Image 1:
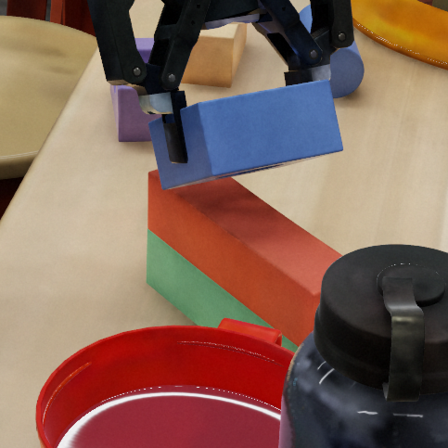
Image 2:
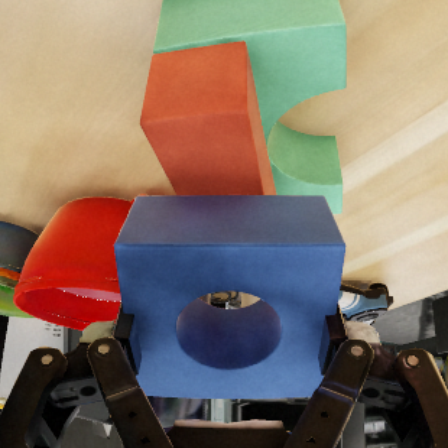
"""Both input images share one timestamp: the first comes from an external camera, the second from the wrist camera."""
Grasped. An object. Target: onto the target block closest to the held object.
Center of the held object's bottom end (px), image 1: [251, 171]
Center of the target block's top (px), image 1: [254, 220]
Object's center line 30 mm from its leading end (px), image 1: [239, 115]
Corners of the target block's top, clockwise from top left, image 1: [146, 171], [201, 153], [371, 274], [313, 296]
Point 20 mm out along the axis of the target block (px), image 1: [255, 188]
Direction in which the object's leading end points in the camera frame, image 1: [0.20, 0.98, 0.04]
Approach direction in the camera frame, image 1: [-0.04, 0.84, 0.55]
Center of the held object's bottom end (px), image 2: [230, 274]
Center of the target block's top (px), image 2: [232, 223]
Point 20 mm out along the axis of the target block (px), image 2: [231, 262]
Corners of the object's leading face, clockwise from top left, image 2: [134, 194], [326, 193], [309, 337], [152, 337]
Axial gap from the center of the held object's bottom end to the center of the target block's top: 27.7 mm
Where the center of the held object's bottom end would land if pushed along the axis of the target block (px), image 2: [230, 217]
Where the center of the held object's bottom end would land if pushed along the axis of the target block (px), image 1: [248, 216]
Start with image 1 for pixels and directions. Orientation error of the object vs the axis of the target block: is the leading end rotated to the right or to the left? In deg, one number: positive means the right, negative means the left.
15
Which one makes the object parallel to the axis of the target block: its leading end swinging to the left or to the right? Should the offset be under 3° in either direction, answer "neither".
Left
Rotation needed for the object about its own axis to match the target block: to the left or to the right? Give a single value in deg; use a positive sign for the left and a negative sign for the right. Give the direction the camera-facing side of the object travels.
-11
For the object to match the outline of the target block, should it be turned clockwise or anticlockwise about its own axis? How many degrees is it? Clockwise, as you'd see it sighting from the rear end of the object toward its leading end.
Anticlockwise, 11°
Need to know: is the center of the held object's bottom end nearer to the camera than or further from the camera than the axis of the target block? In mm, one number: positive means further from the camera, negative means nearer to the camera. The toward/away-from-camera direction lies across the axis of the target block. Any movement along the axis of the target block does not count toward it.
4.5
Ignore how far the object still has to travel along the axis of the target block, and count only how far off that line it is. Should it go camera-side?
Yes.
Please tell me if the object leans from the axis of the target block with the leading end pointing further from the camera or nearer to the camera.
Nearer
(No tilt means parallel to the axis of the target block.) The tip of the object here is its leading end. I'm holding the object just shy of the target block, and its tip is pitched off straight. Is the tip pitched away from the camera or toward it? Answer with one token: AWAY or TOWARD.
TOWARD
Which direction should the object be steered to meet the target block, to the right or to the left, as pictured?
It should be steered to the right.
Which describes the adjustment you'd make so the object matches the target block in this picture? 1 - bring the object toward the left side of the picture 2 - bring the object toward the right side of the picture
2
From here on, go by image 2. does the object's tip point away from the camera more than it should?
yes
